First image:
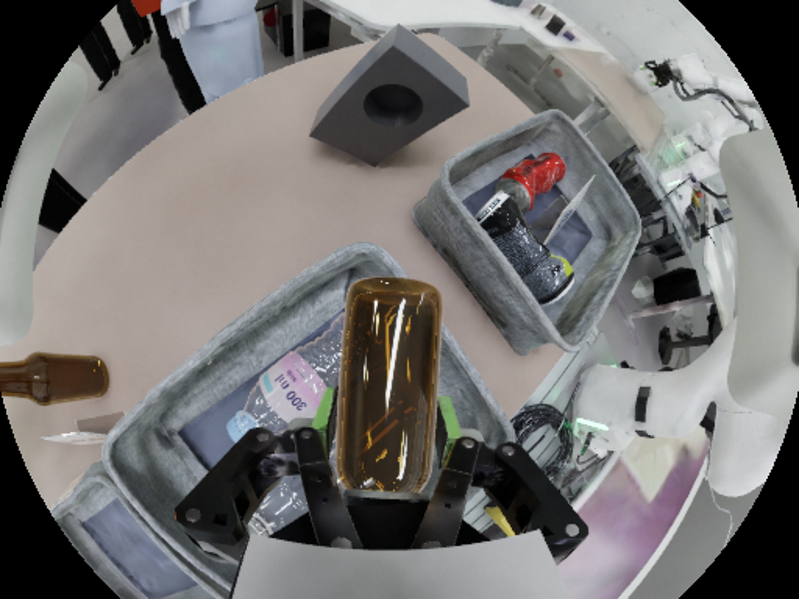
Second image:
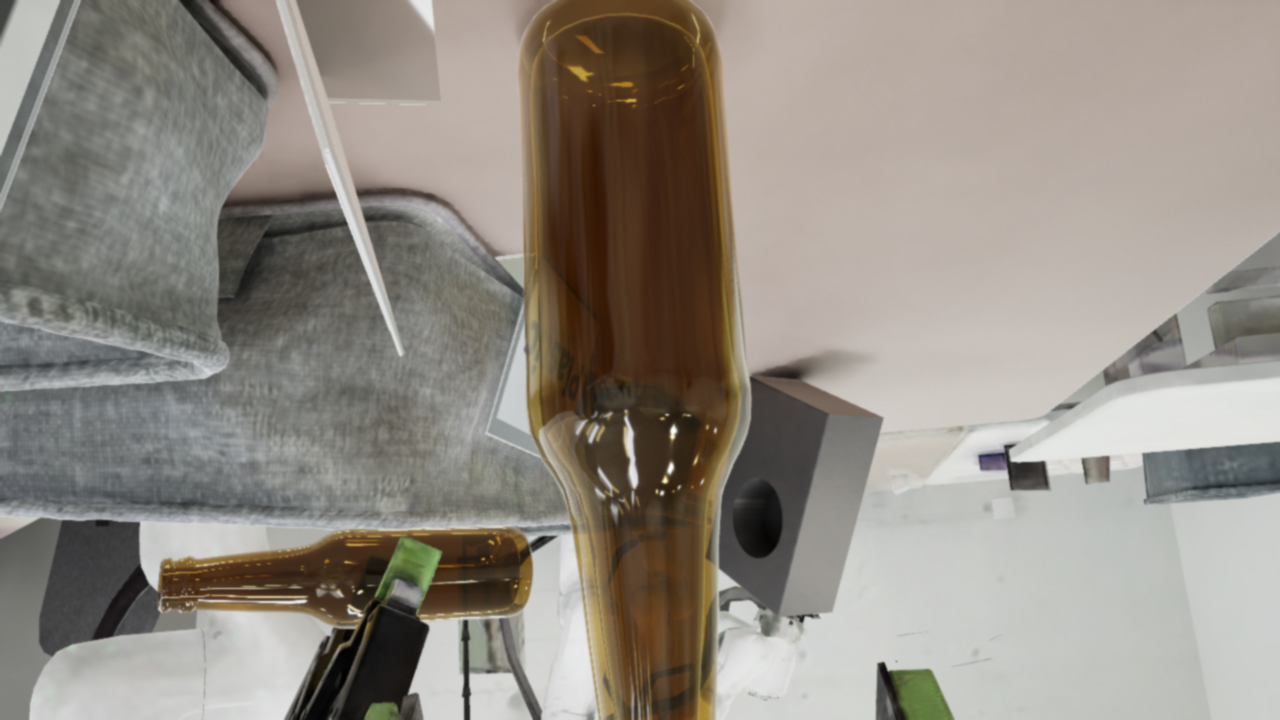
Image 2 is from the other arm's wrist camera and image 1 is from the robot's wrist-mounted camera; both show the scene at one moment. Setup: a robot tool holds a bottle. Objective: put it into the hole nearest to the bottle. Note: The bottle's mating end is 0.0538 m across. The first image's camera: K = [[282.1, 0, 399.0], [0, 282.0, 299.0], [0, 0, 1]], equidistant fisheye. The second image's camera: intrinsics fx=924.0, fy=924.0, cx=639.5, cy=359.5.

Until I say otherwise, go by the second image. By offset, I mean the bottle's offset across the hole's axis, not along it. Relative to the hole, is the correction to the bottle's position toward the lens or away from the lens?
Toward the lens
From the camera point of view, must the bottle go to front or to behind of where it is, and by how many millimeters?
To front, 10.4 mm
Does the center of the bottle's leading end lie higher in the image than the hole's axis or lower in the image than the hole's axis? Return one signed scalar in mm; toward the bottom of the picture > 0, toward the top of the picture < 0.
28.4
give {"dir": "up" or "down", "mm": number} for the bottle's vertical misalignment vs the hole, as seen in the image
{"dir": "down", "mm": 28.4}
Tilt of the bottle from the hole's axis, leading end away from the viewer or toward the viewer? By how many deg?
toward, 1°
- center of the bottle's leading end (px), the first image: (395, 286)
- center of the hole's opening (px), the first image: (393, 107)
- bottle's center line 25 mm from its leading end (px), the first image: (392, 332)
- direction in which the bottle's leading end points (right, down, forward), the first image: [0.07, -0.98, 0.19]
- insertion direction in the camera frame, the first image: [0.08, -0.98, 0.20]
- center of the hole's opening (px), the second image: (756, 517)
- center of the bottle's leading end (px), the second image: (518, 570)
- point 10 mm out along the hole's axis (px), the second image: (745, 518)
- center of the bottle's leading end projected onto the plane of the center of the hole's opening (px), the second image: (749, 559)
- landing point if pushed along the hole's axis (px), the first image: (413, 87)
